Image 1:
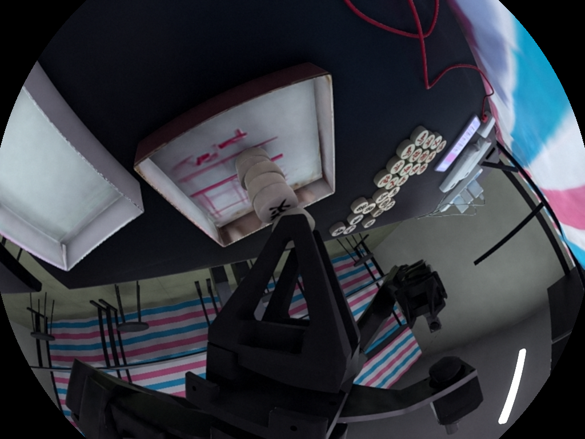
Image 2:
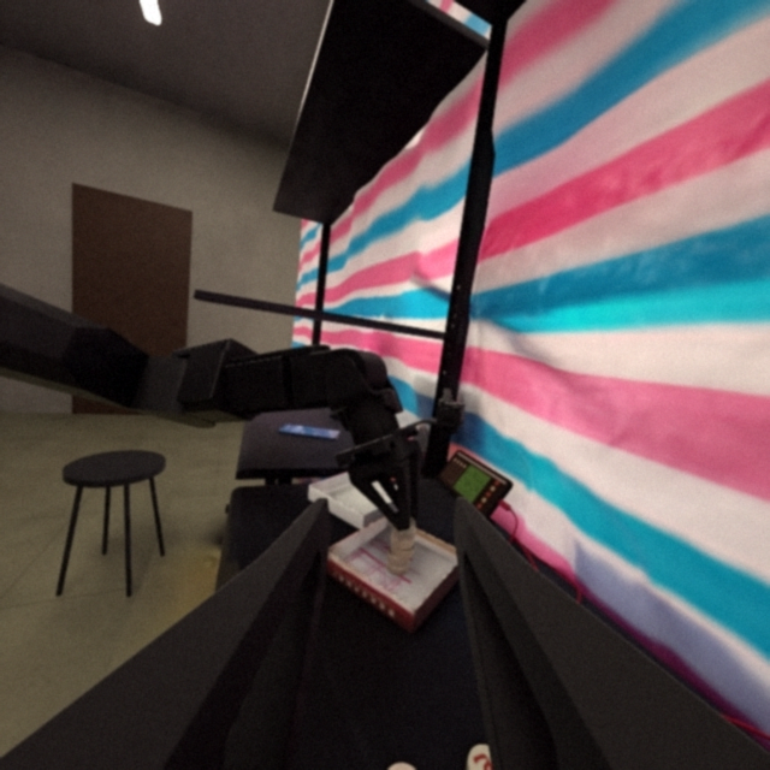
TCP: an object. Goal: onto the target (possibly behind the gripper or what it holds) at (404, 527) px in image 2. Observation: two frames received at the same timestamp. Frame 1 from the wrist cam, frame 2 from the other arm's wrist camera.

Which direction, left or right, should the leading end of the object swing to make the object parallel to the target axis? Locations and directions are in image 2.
Right

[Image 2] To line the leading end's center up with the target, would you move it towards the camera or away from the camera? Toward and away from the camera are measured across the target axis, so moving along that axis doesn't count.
Away

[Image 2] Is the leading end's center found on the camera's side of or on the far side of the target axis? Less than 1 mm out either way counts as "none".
Camera's side

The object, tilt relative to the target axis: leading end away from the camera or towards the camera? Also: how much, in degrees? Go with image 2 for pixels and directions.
0.3° away

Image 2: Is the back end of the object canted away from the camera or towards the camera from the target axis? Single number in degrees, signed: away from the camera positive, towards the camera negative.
-0.3
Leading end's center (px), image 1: (289, 223)
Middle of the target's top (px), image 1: (279, 210)
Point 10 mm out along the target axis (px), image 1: (285, 223)
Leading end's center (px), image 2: (401, 527)
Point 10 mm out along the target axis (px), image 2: (405, 519)
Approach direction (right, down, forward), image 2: [-0.12, 0.98, 0.13]
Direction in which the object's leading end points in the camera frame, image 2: [-0.30, 0.94, 0.15]
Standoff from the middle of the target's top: 4.9 mm
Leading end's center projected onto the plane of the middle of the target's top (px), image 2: (401, 531)
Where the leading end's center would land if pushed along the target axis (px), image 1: (286, 217)
